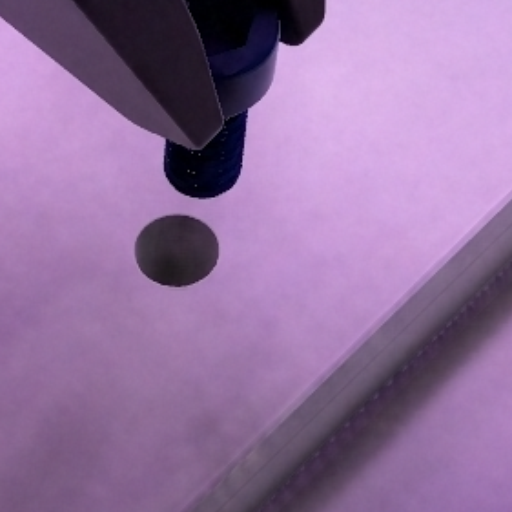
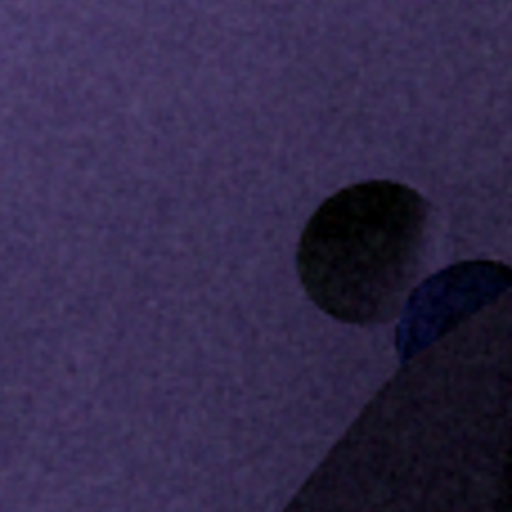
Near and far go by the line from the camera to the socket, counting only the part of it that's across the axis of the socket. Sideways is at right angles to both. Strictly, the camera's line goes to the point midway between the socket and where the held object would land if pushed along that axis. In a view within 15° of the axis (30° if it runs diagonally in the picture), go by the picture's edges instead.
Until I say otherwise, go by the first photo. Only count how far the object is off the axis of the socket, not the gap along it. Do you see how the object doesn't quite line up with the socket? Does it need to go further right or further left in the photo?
It needs to go further left.
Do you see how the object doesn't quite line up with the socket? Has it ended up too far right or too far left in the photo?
It's ended up too far right.
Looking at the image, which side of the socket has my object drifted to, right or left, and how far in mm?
Right, 2.9 mm
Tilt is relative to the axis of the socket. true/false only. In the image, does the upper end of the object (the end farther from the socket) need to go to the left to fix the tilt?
true
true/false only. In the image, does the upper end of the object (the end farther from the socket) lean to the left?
false
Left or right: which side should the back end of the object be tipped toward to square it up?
Left
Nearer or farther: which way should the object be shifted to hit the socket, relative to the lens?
Farther
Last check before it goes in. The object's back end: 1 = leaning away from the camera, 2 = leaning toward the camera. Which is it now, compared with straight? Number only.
2
